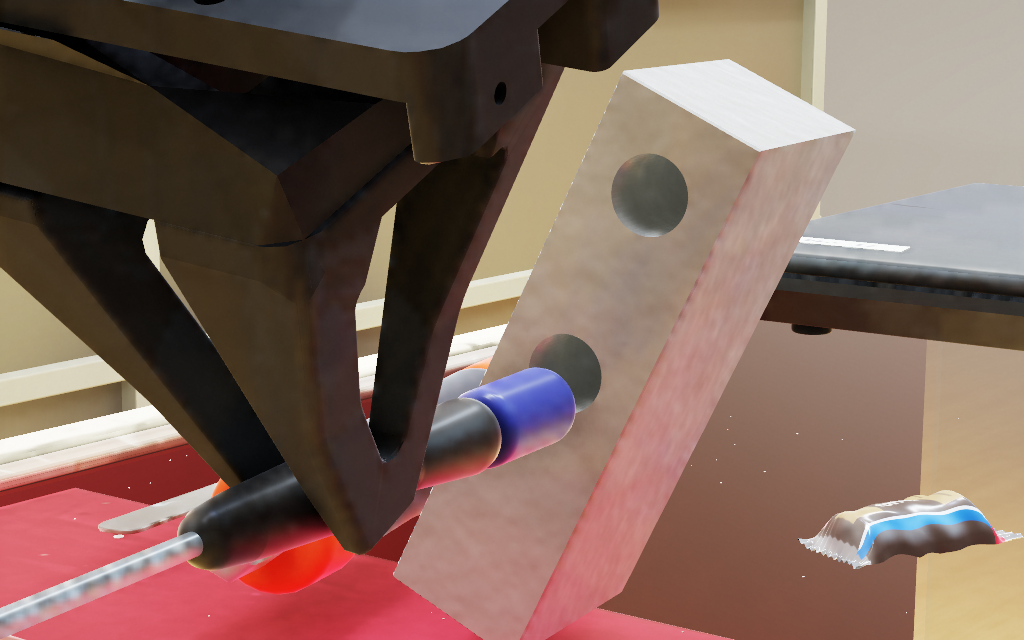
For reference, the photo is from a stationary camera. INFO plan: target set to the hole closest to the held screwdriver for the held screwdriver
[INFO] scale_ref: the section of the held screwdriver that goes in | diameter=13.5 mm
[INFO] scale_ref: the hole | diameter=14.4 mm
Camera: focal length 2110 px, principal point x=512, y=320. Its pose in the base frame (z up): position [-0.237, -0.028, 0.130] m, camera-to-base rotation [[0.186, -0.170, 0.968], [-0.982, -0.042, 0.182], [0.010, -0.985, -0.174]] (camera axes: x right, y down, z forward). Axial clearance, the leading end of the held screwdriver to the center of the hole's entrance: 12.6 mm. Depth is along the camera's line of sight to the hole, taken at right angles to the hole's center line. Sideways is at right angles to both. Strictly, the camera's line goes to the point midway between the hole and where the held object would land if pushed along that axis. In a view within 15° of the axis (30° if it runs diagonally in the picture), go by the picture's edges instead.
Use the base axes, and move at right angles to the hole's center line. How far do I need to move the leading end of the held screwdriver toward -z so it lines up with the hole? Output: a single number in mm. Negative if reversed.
-2.9
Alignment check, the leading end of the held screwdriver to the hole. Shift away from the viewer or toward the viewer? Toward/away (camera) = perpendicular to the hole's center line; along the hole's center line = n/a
Away
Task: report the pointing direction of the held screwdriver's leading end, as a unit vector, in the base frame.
[0.95, -0.31, 0.00]
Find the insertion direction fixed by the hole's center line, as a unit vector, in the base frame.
[0.96, -0.29, 0.00]
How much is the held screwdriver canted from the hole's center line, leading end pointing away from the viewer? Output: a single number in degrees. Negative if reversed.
-1
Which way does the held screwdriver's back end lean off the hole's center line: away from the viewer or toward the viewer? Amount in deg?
Away, 1°
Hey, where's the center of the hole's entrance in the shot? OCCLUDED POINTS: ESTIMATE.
x=564, y=373
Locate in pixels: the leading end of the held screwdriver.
x=544, y=404
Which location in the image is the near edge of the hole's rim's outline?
x=598, y=360
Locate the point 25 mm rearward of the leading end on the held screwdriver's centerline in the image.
x=472, y=433
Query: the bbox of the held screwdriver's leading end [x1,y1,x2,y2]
[511, 366, 578, 442]
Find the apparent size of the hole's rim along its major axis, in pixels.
81 px
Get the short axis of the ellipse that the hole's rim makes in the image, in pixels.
71 px
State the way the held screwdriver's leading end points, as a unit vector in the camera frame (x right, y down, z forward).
[0.48, -0.15, 0.86]
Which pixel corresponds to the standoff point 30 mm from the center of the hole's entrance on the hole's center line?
x=484, y=405
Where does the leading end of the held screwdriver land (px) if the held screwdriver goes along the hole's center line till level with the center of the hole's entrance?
x=576, y=391
